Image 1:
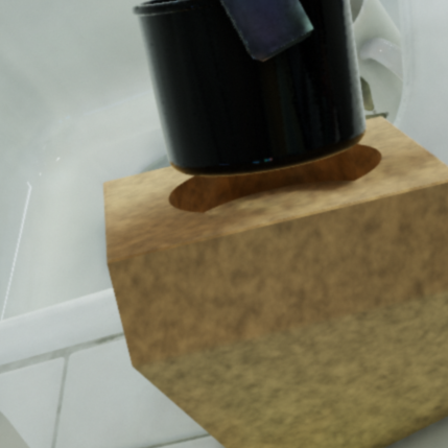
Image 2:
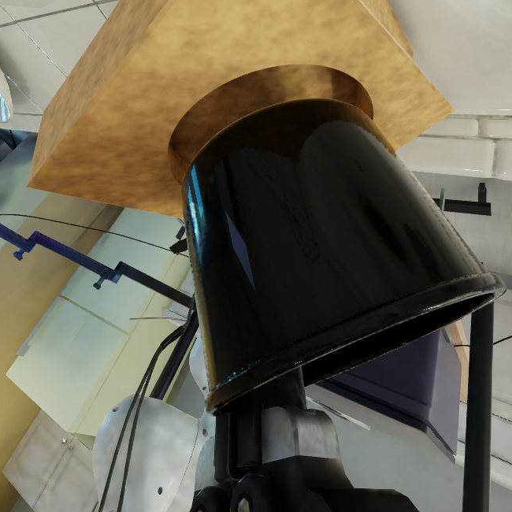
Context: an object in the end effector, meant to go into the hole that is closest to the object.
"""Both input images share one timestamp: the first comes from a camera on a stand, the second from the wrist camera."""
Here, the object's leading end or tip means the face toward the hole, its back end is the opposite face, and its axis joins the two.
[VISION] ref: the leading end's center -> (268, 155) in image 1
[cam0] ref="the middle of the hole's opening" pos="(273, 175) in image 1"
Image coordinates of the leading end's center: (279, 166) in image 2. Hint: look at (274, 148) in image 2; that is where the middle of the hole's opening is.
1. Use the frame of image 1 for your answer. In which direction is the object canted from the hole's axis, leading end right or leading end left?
Left

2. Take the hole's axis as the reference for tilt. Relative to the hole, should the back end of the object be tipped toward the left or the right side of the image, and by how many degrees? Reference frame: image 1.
Toward the left side, 2.4 degrees

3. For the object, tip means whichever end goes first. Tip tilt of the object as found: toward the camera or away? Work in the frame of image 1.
As found, the tip is tilted 3.2° toward the camera.

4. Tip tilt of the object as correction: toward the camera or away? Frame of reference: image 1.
As correction, the tip should be tilted 3.2° away from the camera.

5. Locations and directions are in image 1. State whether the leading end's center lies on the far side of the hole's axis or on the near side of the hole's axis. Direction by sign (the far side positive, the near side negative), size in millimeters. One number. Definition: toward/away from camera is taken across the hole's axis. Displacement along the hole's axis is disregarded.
-0.6
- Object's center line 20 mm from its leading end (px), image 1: (259, 99)
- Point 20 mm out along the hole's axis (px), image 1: (262, 122)
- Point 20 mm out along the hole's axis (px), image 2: (290, 194)
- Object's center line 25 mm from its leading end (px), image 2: (305, 228)
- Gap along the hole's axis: 8.0 mm
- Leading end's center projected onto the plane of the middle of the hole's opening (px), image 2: (273, 149)
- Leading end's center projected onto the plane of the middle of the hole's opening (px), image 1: (273, 176)
